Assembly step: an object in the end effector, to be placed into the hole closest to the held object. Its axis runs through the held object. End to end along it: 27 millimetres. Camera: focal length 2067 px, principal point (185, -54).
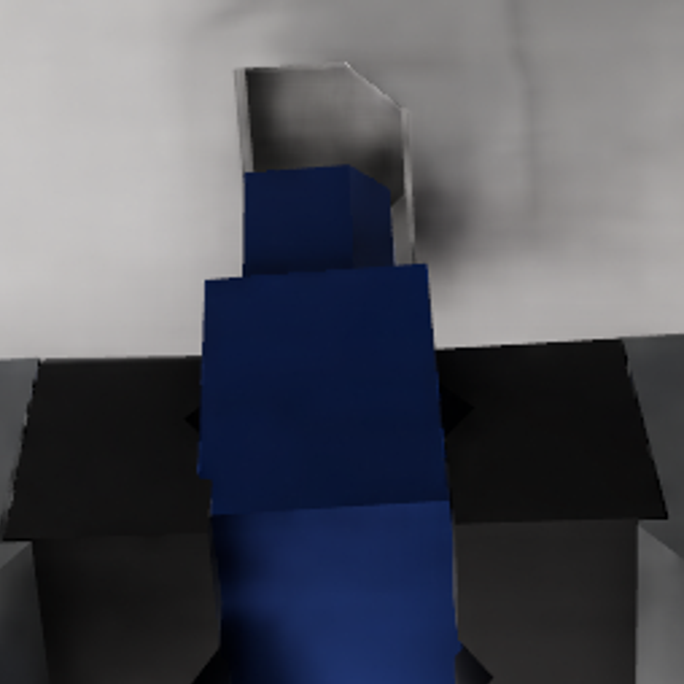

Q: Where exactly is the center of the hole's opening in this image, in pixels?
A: (328, 202)
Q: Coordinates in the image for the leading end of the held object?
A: (327, 273)
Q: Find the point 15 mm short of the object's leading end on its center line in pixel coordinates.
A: (334, 467)
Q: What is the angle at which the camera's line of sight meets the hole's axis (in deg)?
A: 30°
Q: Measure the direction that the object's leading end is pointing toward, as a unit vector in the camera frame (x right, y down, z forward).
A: [0.03, -0.56, 0.83]
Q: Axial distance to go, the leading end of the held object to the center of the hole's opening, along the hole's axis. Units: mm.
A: 4.7 mm
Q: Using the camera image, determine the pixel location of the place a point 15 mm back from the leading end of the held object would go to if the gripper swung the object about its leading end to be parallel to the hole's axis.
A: (333, 424)
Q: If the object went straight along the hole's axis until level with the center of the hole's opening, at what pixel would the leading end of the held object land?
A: (326, 232)
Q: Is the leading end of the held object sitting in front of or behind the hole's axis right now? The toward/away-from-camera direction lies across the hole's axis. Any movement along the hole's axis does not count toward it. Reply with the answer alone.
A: behind
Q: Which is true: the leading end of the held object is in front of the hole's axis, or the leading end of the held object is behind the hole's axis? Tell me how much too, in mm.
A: behind, 2.1 mm
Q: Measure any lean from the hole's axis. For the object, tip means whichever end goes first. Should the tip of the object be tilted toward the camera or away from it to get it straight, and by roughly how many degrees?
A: Away from the camera, 12°
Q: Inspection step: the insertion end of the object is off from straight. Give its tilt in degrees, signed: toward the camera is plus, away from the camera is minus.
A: 12°
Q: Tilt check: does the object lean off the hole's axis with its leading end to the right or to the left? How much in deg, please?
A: 0°
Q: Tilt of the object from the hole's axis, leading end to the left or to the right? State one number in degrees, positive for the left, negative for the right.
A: 0
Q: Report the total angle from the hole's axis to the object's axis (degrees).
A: 12°
